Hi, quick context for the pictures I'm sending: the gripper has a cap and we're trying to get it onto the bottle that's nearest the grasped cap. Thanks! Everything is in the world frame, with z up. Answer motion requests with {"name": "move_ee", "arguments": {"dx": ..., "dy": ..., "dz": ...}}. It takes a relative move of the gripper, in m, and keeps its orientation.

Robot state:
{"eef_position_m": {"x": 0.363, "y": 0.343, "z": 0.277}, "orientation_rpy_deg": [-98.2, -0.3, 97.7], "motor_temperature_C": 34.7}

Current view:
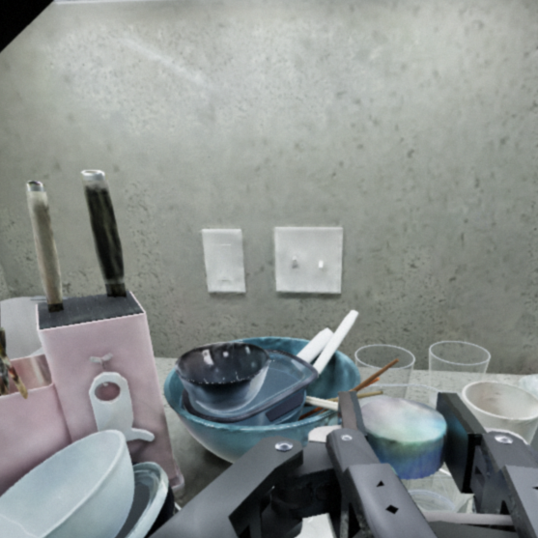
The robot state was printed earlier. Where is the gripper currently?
{"x": 0.363, "y": 0.343, "z": 0.277}

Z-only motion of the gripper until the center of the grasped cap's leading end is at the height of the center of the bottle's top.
{"name": "move_ee", "arguments": {"dx": 0.000, "dy": 0.000, "dz": -0.017}}
